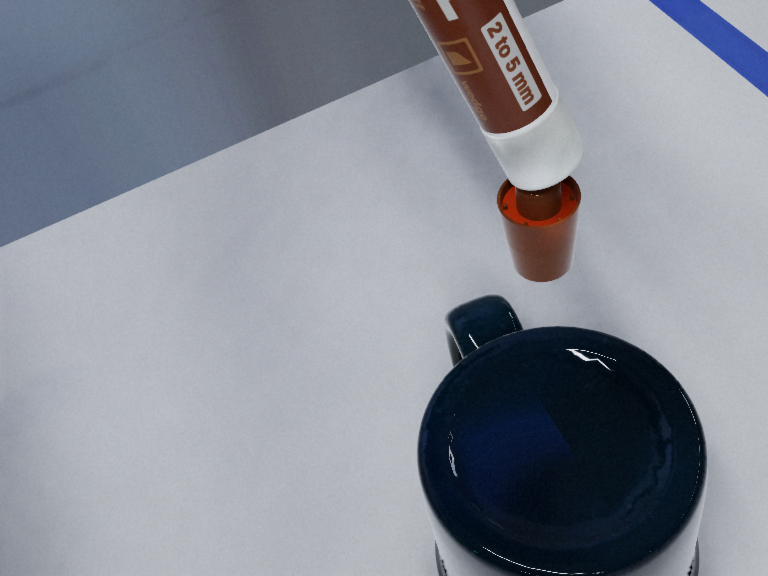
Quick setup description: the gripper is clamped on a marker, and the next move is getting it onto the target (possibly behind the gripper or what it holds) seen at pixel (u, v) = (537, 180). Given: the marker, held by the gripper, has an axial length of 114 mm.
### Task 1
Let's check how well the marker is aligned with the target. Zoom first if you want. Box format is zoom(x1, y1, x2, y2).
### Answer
zoom(470, 40, 680, 250)
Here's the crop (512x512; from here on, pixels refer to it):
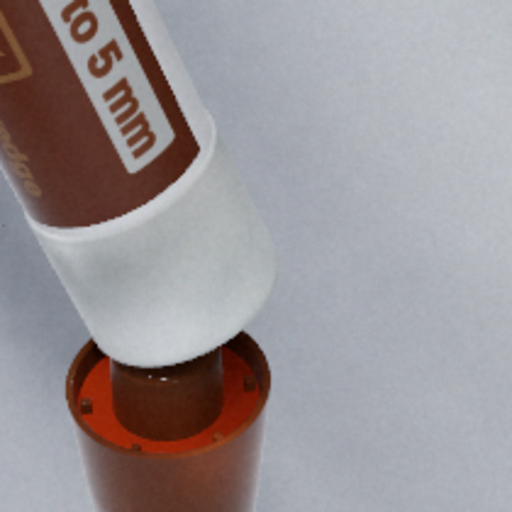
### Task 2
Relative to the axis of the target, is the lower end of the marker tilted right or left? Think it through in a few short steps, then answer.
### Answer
Lower end at (185, 296)
30 mm back along its center line: (49, 37)
If it were straight, that would be at (170, 26)
The difference has a component of 122.0 px left
At about 12.57 px/mm, that's 122.0 / 12.57 = 9.7 mm
Its top leans asin(9.7 / 30) = 19° that way, so its lower end points right
Final answer: right
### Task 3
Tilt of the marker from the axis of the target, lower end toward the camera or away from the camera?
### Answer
toward
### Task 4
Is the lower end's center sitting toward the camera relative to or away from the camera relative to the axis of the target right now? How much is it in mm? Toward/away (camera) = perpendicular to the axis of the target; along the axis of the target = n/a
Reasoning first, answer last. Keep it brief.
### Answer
Lower end at (185, 296), target at (164, 341)
Gap along the axis ≈ 3.9 mm
Pushed straight on, it lands at (186, 327)
Its miss has a component of 11.9 px away from the camera
Scale that way ≈ 7.84 px/mm
Offset = 11.9 / 7.84 = 1.5 mm
Final answer: 1.5 mm away
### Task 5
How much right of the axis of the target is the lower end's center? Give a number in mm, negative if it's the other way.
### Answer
2.1
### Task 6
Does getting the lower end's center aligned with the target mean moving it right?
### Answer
no
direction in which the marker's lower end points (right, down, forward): [0.48, 0.62, 0.62]
